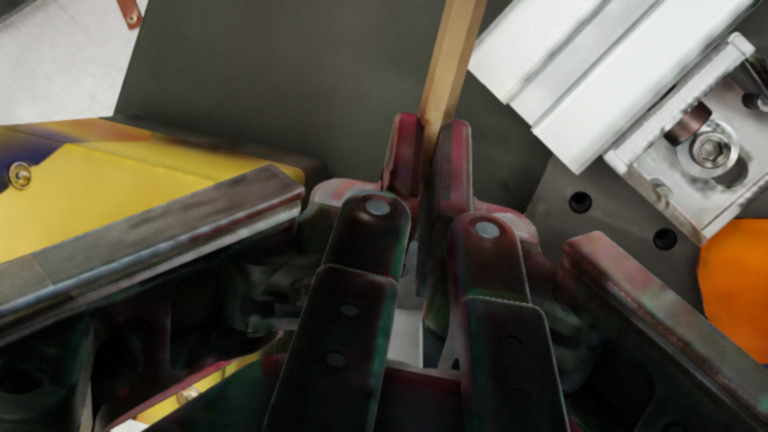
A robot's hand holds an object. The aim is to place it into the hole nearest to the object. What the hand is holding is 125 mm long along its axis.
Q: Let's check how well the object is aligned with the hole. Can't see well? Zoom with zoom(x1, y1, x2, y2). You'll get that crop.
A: zoom(360, 190, 460, 290)
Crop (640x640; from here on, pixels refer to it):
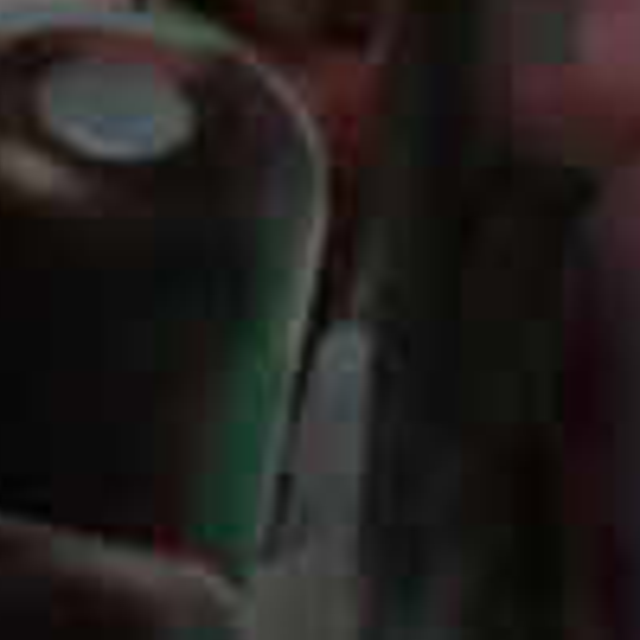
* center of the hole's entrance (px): [219, 504]
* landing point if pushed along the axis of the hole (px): [247, 391]
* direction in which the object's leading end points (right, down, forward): [-0.17, 0.71, 0.69]
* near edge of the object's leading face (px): [258, 348]
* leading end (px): [274, 287]
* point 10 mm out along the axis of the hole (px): [279, 273]
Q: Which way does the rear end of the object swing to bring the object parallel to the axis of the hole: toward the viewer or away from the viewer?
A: away
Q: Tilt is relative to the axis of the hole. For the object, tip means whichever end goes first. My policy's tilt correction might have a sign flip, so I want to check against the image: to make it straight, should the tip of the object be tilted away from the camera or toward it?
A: The tip should be tilted toward the camera.
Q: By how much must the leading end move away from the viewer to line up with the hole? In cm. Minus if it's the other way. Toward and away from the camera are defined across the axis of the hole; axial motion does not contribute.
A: -0.86
